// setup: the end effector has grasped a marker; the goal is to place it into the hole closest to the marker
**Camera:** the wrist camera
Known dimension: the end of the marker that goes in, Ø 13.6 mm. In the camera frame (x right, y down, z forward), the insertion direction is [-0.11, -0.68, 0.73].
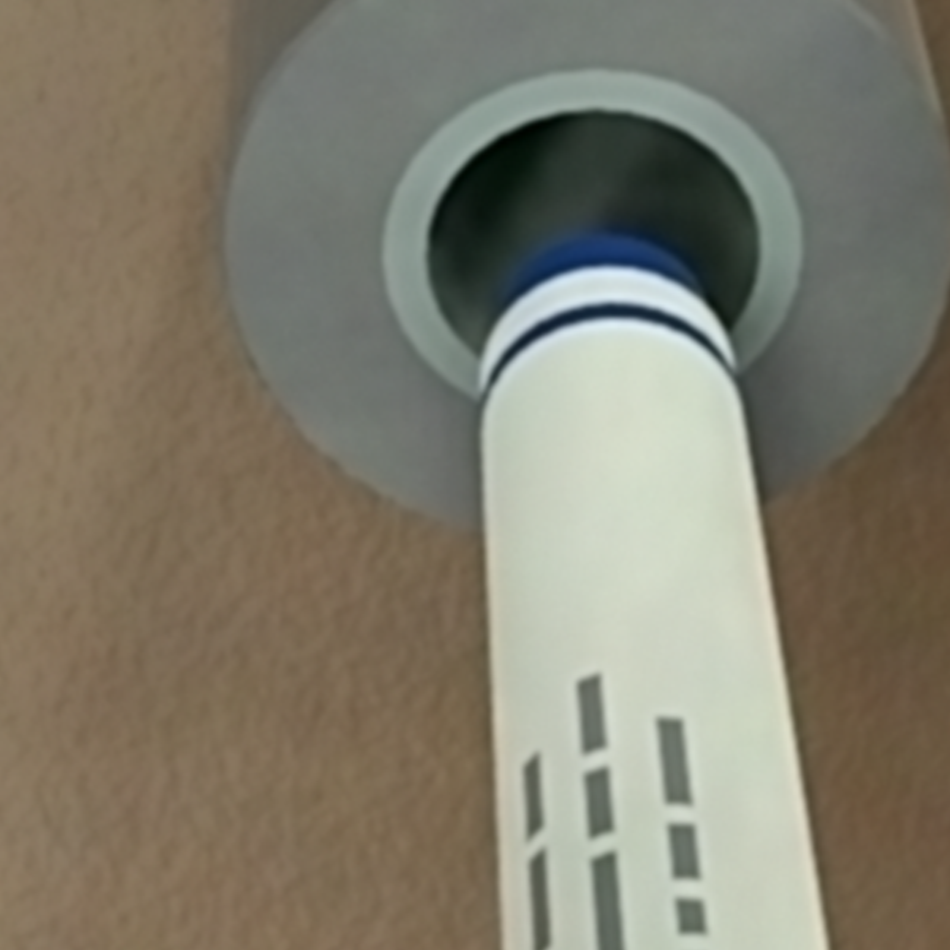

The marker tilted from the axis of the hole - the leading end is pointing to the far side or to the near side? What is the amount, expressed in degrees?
1° to the far side
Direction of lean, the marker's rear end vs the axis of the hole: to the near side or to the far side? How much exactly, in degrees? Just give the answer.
1° to the near side
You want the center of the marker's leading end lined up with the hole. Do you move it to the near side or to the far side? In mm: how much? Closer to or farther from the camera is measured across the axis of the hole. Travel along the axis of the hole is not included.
2.5 mm to the near side
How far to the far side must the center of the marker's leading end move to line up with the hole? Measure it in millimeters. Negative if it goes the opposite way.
-2.5
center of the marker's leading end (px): x=602, y=322
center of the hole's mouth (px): x=594, y=256
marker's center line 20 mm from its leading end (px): x=624, y=545
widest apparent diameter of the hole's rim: 335 px
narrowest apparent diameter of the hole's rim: 284 px
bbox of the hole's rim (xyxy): [426, 109, 760, 393]
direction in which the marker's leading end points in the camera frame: [-0.10, -0.67, 0.74]
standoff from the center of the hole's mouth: 2.6 mm
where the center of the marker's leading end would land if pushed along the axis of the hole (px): x=599, y=295
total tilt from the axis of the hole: 1°
